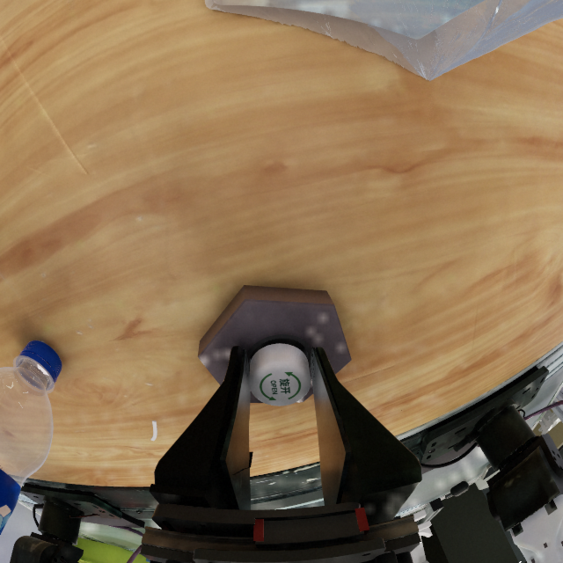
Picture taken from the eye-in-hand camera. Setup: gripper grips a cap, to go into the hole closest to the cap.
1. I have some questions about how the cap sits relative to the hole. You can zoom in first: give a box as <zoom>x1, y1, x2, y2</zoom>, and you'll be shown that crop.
<zoom>230, 290, 350, 410</zoom>
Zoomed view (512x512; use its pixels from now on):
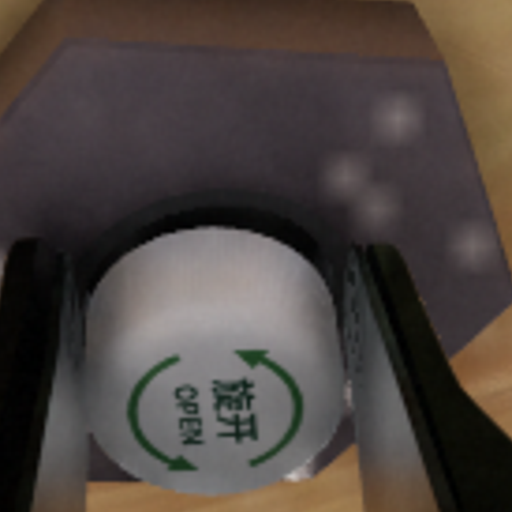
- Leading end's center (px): x=211, y=328
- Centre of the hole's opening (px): x=210, y=303
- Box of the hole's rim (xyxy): [84, 205, 333, 387]
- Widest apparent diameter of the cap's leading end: 248 px
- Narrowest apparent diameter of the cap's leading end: 190 px
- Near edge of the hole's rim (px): x=191, y=209
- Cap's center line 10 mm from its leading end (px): x=213, y=383
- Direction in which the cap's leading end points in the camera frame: [-0.04, -0.38, 0.93]
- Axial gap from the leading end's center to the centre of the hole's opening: 5 mm
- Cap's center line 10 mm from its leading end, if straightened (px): x=223, y=388
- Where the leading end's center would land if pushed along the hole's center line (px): x=205, y=302
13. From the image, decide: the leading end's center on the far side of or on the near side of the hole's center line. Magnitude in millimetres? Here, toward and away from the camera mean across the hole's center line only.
0 mm
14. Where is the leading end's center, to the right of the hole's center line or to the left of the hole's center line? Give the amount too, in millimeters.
Left, 1 mm
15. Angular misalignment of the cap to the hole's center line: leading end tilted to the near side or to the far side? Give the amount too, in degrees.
Far side, 7°
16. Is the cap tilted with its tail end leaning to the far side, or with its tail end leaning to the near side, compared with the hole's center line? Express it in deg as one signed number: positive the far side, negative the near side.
-7
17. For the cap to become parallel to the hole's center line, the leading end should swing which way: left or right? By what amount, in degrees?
Left, 5°
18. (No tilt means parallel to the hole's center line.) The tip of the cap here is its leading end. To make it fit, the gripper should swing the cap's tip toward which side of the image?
Left
